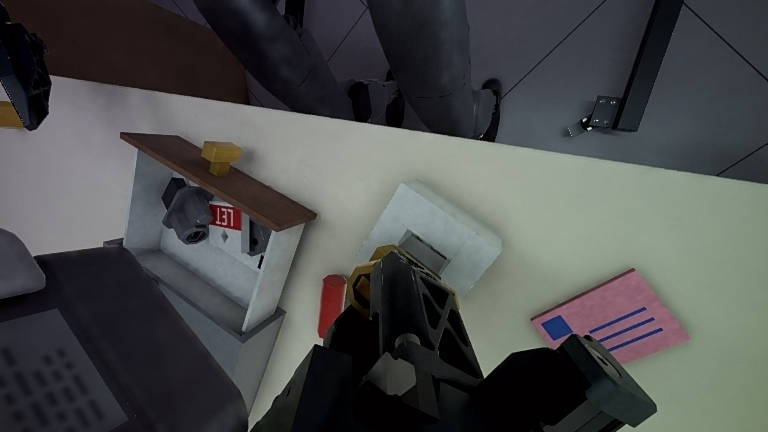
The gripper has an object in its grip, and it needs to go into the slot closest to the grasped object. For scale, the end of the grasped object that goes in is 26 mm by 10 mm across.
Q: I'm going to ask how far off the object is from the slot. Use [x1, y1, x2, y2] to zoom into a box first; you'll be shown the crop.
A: [300, 170, 500, 370]
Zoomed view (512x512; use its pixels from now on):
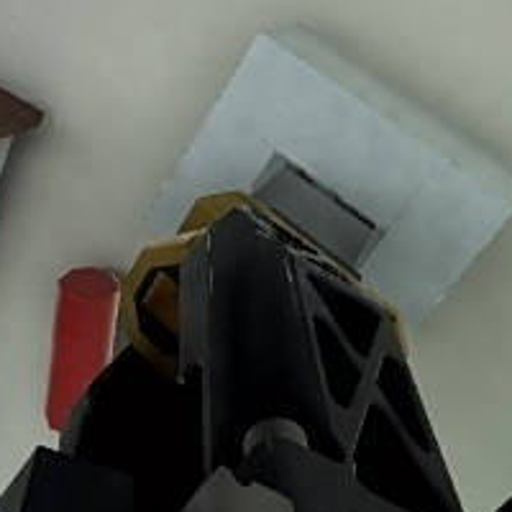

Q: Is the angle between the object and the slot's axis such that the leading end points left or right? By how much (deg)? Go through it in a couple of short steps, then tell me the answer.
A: Leading end at [306, 257]
50 mm back along its center line: [194, 301]
If it were straight, that would be at [233, 362]
The difference has a component of 42.3 px left
At about 5.76 px/mm, that's 42.3 / 5.76 = 7.3 mm
Its back end leans asin(7.3 / 50) = 8° that way, so its leading end points right
=> 8° right

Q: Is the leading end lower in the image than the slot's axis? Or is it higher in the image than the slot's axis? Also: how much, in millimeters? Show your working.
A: Leading end at [306, 257], slot at [313, 214]
Gap along the axis ≈ 5.9 mm
Pushed straight in, it lands at [312, 248]
Its miss has a component of 34.4 px down in the image
Scale that way ≈ 4.18 px/mm
Offset = 34.4 / 4.18 = 8.2 mm
=> 8.2 mm lower

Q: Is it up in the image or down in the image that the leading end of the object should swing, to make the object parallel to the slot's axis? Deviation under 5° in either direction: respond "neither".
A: up

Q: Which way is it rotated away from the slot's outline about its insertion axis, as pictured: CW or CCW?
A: CCW

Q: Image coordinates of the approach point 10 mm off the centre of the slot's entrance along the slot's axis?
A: [302, 228]

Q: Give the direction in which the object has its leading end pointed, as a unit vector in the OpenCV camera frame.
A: [0.47, 0.01, 0.88]
